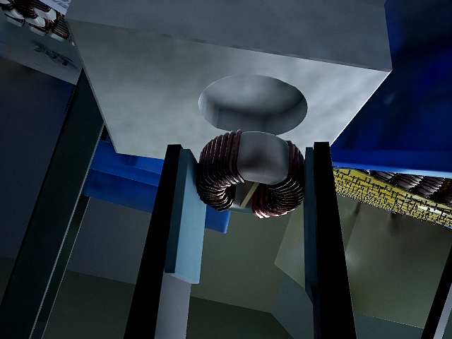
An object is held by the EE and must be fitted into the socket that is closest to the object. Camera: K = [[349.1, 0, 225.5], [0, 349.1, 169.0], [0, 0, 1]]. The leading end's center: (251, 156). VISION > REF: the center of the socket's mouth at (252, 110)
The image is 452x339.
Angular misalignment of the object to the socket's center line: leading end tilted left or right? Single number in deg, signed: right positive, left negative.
0
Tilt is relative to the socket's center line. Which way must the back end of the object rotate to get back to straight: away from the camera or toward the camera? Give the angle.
Away from the camera, 6°
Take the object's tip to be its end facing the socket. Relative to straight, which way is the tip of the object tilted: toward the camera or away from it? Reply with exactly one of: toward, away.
away
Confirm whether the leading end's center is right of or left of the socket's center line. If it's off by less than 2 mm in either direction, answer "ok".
ok
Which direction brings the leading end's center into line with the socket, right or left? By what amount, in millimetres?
left, 1.2 mm
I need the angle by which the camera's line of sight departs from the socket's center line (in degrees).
55°
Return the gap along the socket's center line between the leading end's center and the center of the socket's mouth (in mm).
20.2 mm
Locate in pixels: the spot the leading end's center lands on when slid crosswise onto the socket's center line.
(248, 157)
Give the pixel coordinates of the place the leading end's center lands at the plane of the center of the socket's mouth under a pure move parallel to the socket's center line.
(255, 109)
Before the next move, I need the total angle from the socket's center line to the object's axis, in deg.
6°
